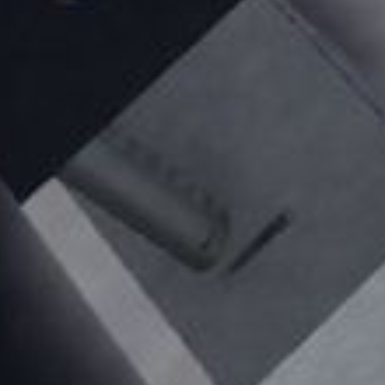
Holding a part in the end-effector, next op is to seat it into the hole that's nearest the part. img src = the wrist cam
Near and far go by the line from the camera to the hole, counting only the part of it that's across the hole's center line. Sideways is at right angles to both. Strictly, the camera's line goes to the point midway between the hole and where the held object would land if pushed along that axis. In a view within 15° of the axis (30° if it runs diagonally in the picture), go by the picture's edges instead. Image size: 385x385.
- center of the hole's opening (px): [256, 243]
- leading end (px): [222, 248]
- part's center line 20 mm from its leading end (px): [165, 208]
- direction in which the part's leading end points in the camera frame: [0.45, 0.40, 0.80]
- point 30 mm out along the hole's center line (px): [156, 168]
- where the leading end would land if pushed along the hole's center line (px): [230, 254]
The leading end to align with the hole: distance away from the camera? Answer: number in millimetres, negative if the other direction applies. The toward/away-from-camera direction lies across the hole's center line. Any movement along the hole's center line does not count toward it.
-2.7
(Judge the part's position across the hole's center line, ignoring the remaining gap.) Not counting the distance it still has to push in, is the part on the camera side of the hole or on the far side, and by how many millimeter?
On the far side, 2.7 mm.
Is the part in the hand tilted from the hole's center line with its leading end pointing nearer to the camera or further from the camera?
further
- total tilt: 6°
